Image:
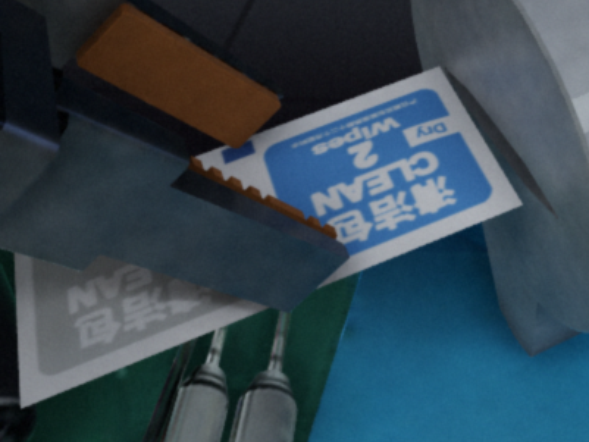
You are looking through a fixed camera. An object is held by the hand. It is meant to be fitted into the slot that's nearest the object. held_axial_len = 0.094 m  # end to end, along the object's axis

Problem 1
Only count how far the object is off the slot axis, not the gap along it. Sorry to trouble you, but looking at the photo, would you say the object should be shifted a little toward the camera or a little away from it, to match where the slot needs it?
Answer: toward
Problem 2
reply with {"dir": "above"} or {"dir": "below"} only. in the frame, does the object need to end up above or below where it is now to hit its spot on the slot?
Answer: {"dir": "below"}
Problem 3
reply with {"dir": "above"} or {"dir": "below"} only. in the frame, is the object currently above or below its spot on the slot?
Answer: {"dir": "above"}
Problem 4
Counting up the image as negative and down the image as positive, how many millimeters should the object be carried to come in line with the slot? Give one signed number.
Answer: +2.8 mm
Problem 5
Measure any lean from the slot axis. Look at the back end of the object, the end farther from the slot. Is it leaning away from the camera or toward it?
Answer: Away
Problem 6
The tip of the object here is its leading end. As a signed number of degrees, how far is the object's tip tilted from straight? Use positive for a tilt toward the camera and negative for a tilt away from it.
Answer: +5°
